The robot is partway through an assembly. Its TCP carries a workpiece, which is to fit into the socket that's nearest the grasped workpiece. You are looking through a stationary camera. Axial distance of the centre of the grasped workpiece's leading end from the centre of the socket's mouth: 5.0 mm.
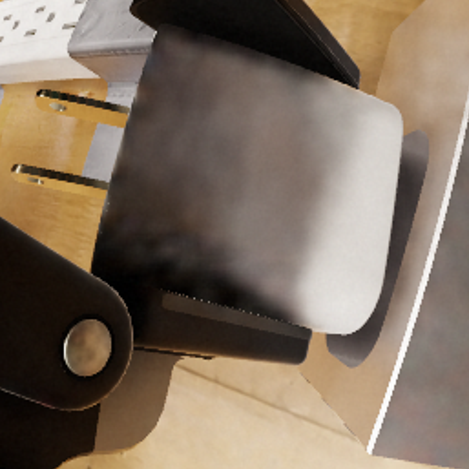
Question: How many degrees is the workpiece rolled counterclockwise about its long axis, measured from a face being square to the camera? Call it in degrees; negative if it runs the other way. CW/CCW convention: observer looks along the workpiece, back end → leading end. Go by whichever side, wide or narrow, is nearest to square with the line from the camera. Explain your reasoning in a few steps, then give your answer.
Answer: Across its leading end, its midline runs from (332, 333) to (366, 117)
Square to the camera, that would run from (317, 326) to (385, 110)
So it's rolled about 19° counterclockwise
Final answer: 19
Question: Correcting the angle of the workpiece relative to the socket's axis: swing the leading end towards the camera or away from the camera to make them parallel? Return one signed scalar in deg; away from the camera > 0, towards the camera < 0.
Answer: -10
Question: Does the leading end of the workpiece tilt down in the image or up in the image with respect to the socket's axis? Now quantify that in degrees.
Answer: Up, 1°
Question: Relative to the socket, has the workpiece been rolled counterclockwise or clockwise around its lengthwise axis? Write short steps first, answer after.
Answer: Across its leading end, its midline runs from (332, 333) to (366, 117)
Matched to the socket, that would run from (323, 331) to (377, 112)
So it's rolled about 10° counterclockwise
Final answer: Counterclockwise
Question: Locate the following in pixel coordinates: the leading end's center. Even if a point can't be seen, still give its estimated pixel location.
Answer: (352, 218)
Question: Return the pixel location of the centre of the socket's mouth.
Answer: (372, 245)
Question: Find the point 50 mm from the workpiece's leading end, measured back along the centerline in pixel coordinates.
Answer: (70, 143)
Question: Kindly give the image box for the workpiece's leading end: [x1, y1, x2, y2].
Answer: [306, 106, 403, 334]
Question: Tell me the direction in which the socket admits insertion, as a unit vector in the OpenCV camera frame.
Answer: [0.95, 0.25, 0.20]
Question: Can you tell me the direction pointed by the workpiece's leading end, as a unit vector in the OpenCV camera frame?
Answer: [0.92, 0.18, 0.36]
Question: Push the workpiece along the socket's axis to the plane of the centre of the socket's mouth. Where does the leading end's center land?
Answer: (376, 227)
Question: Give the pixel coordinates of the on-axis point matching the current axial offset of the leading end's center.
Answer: (347, 237)
